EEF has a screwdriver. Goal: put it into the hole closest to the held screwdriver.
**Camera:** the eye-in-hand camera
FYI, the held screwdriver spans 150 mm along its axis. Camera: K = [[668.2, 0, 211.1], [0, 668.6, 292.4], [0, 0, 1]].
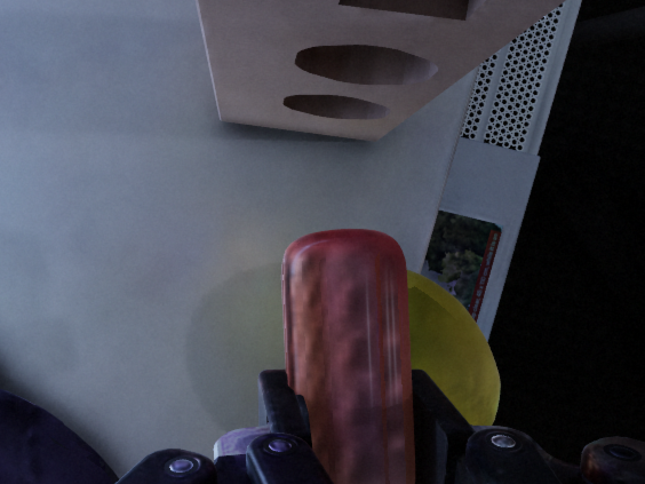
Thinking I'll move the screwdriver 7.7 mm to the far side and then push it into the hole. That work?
No. Tilt the screwdriver's back end 11° left and 2° to the far side, pivoting on its leading end. Then make that move, and guide it straight in.
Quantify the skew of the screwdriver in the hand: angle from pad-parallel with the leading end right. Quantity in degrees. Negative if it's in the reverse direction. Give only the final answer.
-2
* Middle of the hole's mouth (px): (363, 66)
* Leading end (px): (340, 229)
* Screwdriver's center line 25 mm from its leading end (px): (345, 336)
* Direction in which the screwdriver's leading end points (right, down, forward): [-0.05, -1.00, -0.01]
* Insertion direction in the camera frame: [0.14, -0.99, -0.09]
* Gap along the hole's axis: 39.3 mm
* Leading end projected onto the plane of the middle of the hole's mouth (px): (366, 57)
